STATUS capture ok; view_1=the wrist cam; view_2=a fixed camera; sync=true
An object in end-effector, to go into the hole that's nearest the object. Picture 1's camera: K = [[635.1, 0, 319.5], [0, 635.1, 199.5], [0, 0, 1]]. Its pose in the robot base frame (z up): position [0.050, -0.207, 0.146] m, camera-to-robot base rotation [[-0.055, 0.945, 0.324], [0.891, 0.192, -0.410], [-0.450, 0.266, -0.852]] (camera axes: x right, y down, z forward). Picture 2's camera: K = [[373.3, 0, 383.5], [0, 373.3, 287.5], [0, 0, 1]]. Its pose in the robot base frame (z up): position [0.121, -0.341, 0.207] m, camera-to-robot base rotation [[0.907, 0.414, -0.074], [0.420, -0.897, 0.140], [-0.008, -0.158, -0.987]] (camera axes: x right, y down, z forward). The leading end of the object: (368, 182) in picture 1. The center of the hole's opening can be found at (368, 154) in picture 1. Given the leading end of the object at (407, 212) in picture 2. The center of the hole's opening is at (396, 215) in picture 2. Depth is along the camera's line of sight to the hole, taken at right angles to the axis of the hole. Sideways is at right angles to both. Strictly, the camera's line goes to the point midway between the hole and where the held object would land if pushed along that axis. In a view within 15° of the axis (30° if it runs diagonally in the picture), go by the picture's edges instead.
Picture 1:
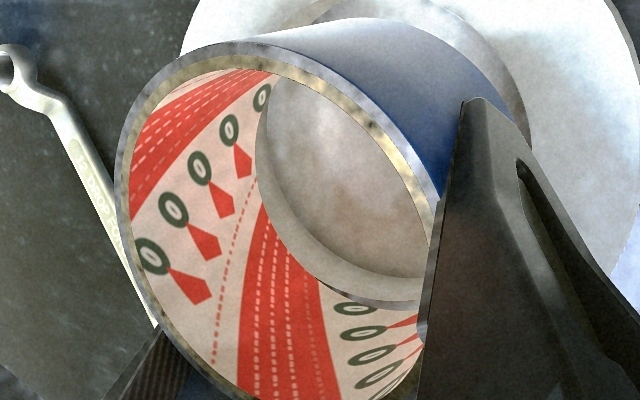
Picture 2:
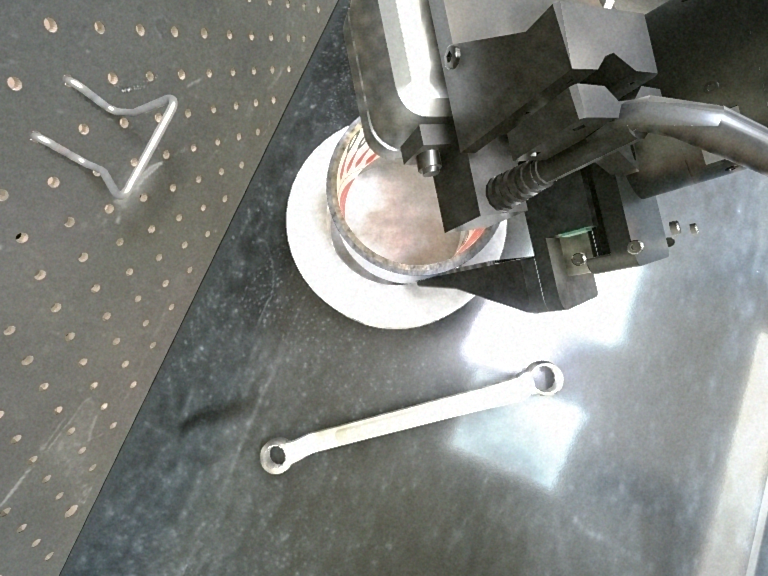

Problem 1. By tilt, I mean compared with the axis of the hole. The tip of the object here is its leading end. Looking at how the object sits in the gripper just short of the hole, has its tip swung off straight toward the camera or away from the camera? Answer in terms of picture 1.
Its tip has swung 6° toward the camera.
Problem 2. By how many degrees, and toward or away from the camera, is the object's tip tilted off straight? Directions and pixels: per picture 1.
6 degrees, toward the camera.
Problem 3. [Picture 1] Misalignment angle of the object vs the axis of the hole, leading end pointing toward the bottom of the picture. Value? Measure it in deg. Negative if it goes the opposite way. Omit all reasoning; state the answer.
-1
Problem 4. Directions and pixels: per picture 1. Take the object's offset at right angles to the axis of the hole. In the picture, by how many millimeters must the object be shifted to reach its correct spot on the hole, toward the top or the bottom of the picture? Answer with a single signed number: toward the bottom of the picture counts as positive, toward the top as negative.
-6.5 mm
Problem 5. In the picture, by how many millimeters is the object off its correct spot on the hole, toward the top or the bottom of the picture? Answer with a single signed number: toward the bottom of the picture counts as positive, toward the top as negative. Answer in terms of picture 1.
+6.5 mm
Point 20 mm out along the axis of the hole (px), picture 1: (336, 171)
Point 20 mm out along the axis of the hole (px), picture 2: (397, 203)
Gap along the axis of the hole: 5.4 mm
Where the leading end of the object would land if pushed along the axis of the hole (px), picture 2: (407, 215)
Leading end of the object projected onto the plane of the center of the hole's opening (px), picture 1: (376, 177)
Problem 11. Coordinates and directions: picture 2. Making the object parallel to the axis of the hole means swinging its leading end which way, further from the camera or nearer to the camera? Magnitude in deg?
Nearer, 5°
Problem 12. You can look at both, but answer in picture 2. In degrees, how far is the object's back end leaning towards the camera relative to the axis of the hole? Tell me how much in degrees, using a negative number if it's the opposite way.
+5
